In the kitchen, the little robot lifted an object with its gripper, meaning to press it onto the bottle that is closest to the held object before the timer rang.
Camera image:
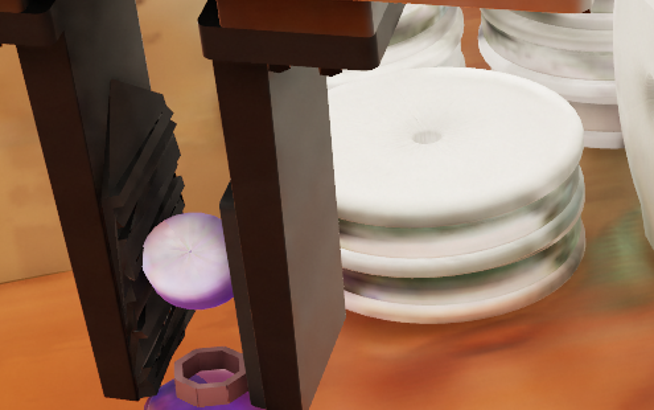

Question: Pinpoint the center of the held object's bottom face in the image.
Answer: (200, 270)
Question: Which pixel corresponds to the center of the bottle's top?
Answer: (210, 367)
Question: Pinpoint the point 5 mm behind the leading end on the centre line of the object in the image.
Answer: (193, 257)
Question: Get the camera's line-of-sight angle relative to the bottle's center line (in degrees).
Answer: 57
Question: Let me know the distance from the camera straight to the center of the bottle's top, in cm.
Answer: 39.5 cm
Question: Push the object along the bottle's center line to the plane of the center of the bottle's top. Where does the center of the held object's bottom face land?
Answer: (210, 356)
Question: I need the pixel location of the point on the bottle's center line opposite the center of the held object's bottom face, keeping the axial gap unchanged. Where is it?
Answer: (201, 280)
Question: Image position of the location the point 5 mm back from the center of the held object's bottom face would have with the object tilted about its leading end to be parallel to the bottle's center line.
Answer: (197, 245)
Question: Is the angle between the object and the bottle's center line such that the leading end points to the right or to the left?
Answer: Right
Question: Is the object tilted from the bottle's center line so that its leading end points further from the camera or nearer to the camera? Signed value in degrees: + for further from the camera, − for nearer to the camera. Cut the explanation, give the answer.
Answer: 31
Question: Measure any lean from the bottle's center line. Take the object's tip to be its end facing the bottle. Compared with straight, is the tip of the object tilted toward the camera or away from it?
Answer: The tip is tilted 31° away from the camera.
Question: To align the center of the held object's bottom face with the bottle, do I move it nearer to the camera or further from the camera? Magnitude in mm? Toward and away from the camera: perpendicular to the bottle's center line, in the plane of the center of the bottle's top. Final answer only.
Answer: 3.5 mm nearer
